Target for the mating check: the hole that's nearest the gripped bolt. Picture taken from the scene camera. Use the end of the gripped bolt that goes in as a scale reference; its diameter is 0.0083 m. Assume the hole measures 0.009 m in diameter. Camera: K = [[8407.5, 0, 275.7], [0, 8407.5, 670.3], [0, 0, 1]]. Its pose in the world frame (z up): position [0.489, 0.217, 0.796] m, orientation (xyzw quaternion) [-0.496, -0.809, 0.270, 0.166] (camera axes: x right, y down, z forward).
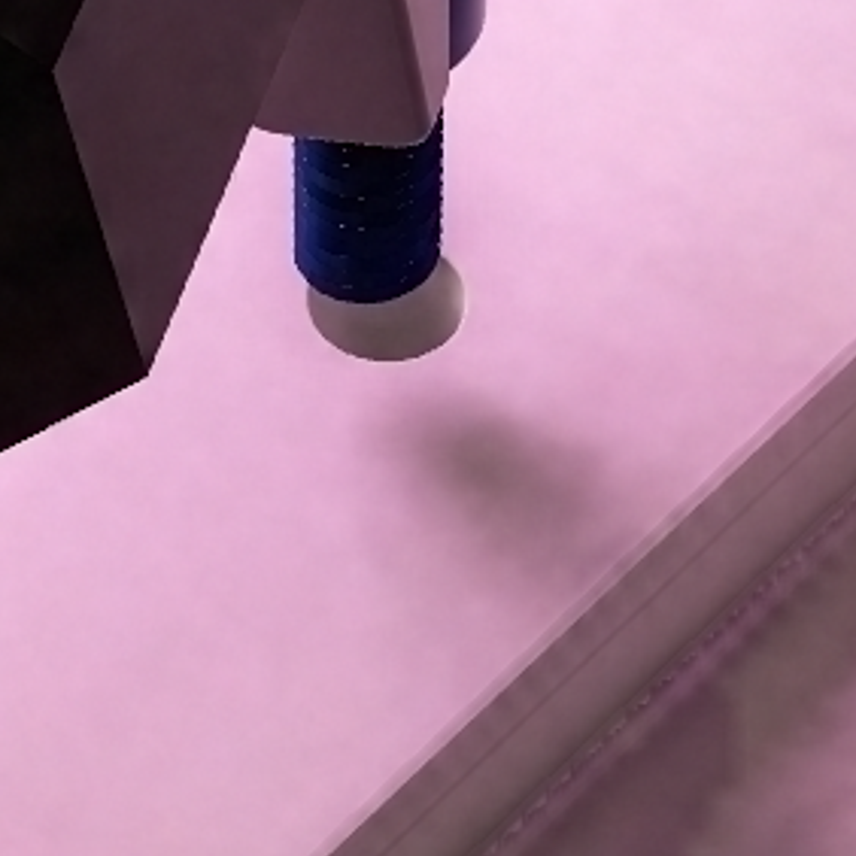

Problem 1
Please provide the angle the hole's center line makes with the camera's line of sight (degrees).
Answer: 40
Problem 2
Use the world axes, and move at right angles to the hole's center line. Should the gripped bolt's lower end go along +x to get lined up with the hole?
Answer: No
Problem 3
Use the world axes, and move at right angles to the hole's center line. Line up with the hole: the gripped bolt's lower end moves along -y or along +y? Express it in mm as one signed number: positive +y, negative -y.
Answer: -0.6
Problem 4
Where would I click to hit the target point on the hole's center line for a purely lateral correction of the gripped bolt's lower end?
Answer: [388, 202]
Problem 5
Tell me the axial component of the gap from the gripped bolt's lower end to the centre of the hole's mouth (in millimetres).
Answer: 8.5
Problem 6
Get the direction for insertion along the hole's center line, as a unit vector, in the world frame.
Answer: [0.00, 0.00, -1.00]
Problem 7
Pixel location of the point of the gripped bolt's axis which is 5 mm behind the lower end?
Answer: [368, 194]
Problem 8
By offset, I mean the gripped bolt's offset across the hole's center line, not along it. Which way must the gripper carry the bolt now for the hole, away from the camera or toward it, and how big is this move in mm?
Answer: Away from the camera, 3.7 mm.
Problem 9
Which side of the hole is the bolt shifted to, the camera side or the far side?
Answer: The camera side, 3.7 mm.
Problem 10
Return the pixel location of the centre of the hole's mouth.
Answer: [387, 298]
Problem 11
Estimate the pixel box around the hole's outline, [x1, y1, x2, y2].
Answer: [308, 238, 465, 359]
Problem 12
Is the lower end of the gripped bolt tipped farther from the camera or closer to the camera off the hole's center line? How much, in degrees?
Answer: 1° closer
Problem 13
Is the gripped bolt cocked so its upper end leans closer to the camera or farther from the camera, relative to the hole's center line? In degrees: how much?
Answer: 1° farther
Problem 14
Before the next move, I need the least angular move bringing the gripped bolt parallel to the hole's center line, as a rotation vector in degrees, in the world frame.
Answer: [0, 1, 0]
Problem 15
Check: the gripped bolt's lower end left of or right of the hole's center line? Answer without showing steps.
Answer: Left
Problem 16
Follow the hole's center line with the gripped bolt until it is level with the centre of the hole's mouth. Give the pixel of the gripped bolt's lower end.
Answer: [365, 348]
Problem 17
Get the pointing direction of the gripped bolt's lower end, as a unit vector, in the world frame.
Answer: [0.01, 0.00, -1.00]
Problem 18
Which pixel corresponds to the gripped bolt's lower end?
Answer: [367, 252]
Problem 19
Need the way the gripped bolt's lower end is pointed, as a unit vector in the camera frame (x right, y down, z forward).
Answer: [0.00, 0.61, 0.79]
